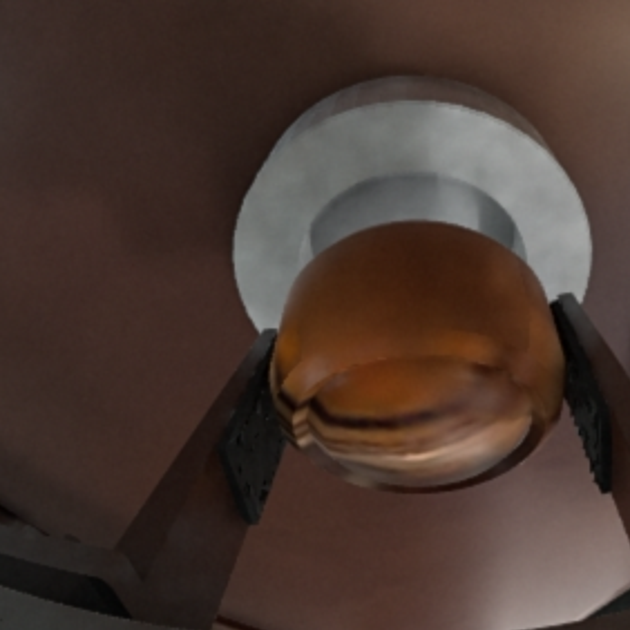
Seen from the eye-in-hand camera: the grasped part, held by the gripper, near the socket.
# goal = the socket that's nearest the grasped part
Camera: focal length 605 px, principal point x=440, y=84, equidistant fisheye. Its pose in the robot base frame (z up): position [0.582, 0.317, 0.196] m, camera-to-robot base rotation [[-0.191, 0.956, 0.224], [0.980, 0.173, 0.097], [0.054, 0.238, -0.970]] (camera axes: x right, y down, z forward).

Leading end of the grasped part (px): x=416, y=315
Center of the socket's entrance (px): x=413, y=277
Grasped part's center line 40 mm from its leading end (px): x=420, y=440
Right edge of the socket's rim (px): x=527, y=272
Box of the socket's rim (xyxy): [298, 171, 527, 364]
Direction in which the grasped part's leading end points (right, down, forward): [-0.05, -0.38, 0.92]
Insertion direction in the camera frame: [-0.05, -0.24, 0.97]
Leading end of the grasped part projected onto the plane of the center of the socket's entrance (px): x=414, y=256

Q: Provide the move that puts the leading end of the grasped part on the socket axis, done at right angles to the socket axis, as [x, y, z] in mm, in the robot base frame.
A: [7.7, 0.9, 0.0]

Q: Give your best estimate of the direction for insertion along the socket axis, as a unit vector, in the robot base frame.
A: [0.00, 0.00, -1.00]

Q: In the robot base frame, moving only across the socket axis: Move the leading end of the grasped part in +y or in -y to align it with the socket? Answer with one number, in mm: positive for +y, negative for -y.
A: 0.9

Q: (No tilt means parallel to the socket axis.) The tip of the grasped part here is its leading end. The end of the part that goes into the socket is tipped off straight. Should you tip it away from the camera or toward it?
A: away

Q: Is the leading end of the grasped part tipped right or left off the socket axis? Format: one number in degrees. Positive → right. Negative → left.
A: 0

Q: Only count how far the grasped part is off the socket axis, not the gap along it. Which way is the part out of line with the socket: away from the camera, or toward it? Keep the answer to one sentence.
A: It is out of line toward the camera.

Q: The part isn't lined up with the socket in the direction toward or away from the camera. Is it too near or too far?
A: Too near
